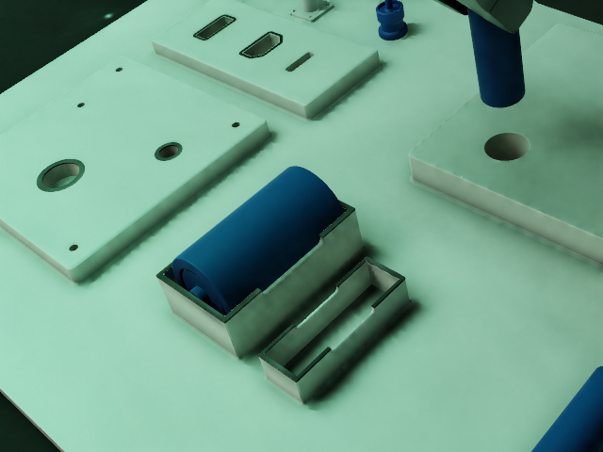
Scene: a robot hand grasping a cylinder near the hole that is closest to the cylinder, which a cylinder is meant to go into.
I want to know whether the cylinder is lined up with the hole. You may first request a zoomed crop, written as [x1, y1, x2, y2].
[353, 10, 603, 260]
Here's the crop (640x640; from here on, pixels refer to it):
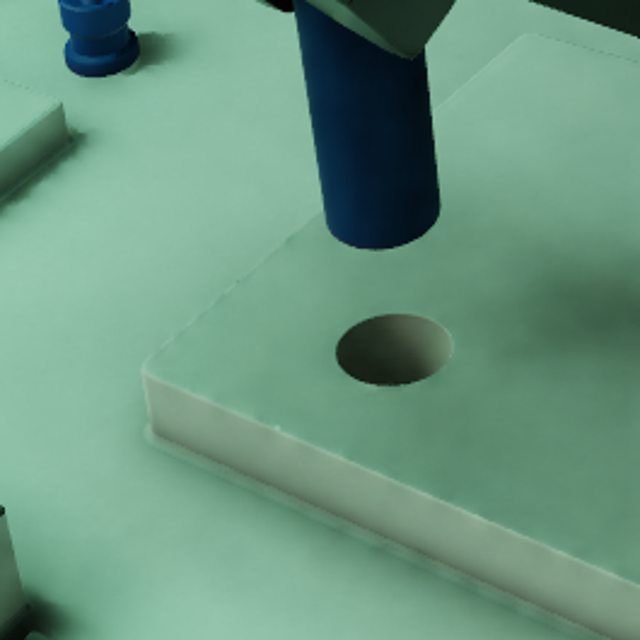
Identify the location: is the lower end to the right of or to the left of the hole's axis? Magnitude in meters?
0.0002 m left
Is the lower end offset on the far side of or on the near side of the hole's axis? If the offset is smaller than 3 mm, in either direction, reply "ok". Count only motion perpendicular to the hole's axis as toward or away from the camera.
ok
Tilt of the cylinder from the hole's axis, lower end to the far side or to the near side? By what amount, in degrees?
6° to the far side
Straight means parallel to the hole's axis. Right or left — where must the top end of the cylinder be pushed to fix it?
It must be pushed to the right.
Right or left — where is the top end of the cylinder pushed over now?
It is pushed over to the left.
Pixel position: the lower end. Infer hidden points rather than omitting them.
(383, 213)
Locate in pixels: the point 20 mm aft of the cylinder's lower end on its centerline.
(369, 104)
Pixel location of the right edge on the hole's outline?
(452, 343)
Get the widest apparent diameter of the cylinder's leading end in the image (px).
116
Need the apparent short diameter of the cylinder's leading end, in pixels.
76
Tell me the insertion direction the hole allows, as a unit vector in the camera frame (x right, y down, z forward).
[0.20, 0.72, 0.67]
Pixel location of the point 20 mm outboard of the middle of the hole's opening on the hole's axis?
(386, 240)
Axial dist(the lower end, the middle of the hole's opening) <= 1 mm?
no
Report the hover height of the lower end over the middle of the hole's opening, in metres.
0.0248
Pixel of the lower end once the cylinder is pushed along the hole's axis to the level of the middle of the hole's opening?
(392, 348)
